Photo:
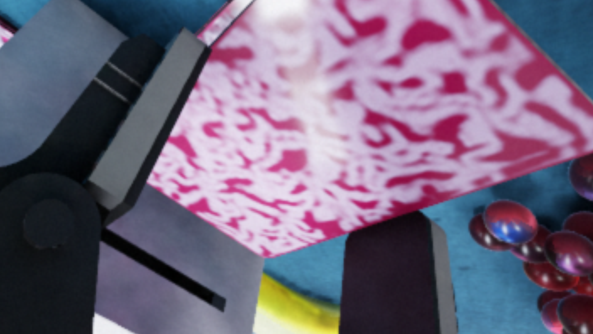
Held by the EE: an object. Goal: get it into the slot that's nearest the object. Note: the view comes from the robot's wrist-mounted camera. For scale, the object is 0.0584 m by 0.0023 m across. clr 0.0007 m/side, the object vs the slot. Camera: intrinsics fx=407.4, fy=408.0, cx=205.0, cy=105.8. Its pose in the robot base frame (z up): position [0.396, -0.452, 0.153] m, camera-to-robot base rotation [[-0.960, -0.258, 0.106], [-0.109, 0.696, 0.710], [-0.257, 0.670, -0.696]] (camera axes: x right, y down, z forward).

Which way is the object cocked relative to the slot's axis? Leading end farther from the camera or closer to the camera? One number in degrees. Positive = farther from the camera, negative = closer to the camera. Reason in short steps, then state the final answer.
If it were straight, the object would be seen about 39° from end-on
It's seen about 36° from end-on
Its tail end leans 39 - 36 = 3° closer to the camera, so its leading end points farther from the camera
Final answer: 3
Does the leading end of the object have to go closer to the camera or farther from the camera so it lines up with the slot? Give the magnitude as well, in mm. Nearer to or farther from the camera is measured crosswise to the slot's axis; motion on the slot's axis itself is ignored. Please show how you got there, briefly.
Leading end at (191,207), slot at (139,255)
Gap along the axis ≈ 21.8 mm
Pushed straight in, it lands at (154,227)
Its miss has a component of 24.6 px farther from the camera
Scale that way ≈ 2.74 px/mm
Offset = 24.6 / 2.74 = 9.0 mm
Final answer: closer, 9.0 mm
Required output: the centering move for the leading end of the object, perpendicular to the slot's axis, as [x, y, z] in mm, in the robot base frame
[1.1, -0.7, 10.5]
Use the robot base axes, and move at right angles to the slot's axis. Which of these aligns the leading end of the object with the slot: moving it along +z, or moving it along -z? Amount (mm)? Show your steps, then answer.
Move down in the image ≈ 5.7 mm, along [-0.66, 0.40, 0.63]
Move farther from the camera ≈ -9.0 mm, along [-0.54, 0.33, -0.77]
z: 5.7 × 0.63 + -9.0 × -0.77 = 10.5 mm
Final answer: +z, 10.5 mm
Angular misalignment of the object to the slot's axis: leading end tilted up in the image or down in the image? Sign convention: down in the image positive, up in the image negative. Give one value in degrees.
1
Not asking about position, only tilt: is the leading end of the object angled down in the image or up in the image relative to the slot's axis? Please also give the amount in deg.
down, 1 degree
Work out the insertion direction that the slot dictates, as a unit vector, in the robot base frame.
[0.52, 0.86, 0.00]
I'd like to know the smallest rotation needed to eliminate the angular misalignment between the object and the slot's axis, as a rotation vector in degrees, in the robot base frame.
[1, -1, -3]
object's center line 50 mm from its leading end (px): (316,135)
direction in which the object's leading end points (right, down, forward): [-0.54, 0.47, 0.69]
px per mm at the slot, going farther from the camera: 2.9
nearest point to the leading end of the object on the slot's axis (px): (177,237)
